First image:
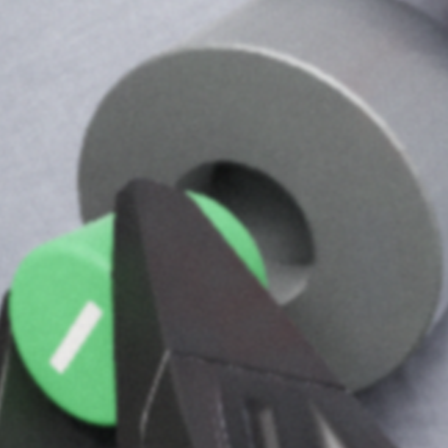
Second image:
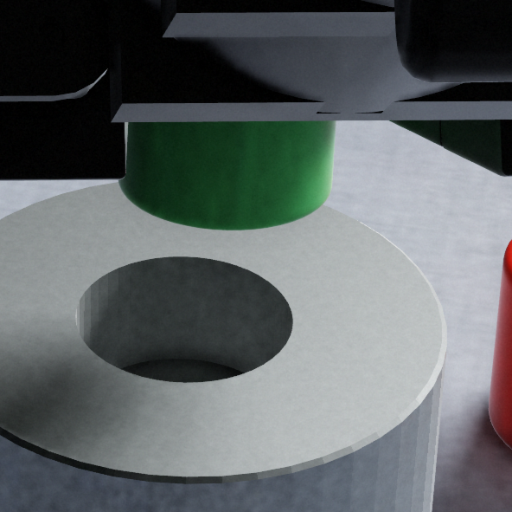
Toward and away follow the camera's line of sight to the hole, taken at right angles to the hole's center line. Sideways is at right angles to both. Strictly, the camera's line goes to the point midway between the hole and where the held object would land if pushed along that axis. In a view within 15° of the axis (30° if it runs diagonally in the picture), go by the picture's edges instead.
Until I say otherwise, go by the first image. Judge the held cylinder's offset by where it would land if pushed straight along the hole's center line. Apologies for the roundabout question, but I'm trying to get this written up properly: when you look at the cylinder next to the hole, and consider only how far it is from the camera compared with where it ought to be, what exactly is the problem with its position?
It's too close to the camera

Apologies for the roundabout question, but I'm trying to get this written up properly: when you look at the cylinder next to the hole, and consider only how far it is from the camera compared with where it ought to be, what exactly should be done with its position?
Move it farther from the camera

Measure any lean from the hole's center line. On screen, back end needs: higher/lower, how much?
Lower, 8.4°
